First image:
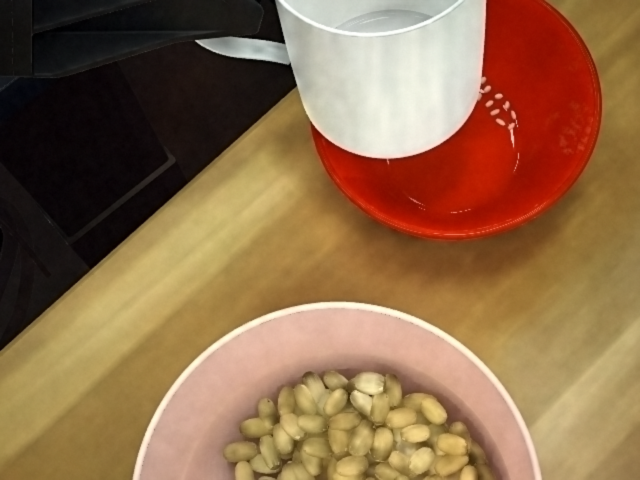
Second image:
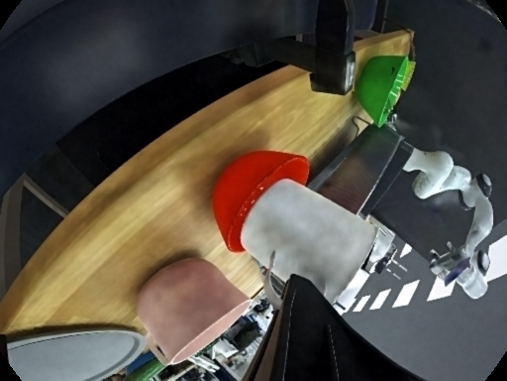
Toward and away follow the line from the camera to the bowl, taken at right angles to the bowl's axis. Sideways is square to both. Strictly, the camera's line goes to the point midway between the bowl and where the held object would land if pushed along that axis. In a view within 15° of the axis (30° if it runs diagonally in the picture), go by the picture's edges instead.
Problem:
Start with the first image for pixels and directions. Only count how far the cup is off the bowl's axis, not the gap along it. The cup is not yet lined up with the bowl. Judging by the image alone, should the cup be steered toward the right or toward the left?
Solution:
Toward the right
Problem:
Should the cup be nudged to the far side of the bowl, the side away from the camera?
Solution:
No
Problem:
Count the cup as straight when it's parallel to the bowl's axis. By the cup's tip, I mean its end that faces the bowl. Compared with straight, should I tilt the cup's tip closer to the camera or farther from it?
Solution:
Farther from the camera.
